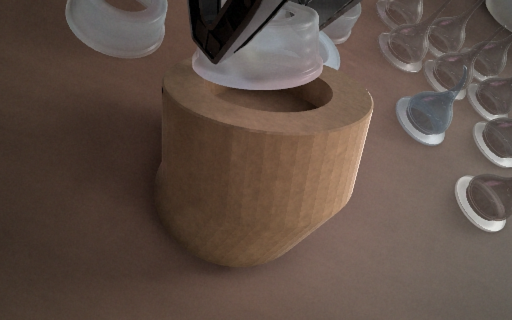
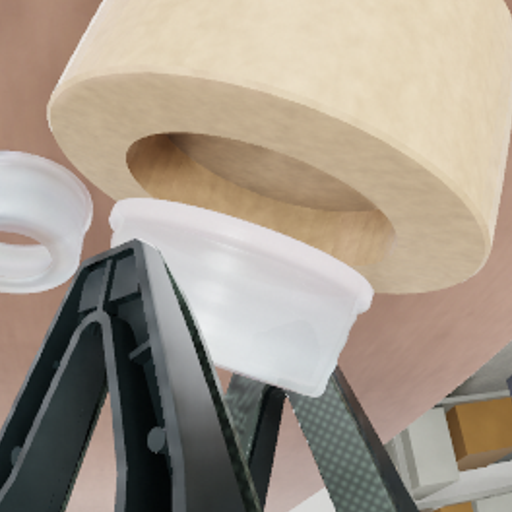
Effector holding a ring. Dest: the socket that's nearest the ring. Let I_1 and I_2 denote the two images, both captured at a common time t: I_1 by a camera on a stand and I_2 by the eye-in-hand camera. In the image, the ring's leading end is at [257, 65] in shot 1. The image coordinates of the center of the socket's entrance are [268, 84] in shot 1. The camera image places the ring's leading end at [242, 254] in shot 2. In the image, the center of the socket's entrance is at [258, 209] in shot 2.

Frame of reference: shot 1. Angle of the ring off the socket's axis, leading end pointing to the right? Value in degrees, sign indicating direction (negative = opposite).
4
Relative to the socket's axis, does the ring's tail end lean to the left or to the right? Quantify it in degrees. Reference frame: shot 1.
4° left
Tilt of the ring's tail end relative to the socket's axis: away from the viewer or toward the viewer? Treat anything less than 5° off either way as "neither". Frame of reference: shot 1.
neither
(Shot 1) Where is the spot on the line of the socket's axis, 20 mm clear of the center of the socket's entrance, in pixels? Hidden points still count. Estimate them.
[275, 27]
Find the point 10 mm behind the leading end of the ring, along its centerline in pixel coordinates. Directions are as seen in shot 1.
[258, 36]
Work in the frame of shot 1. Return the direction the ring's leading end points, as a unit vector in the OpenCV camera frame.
[-0.03, 0.85, 0.52]
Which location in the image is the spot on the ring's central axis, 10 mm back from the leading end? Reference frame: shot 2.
[222, 311]
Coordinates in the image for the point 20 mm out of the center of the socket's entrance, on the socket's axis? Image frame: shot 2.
[215, 326]
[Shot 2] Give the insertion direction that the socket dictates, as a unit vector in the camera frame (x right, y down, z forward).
[0.34, -0.87, 0.35]
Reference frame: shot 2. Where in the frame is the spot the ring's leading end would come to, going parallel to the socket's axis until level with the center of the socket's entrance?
[255, 218]
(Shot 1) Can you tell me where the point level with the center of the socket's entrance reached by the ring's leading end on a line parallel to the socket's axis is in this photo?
[255, 83]
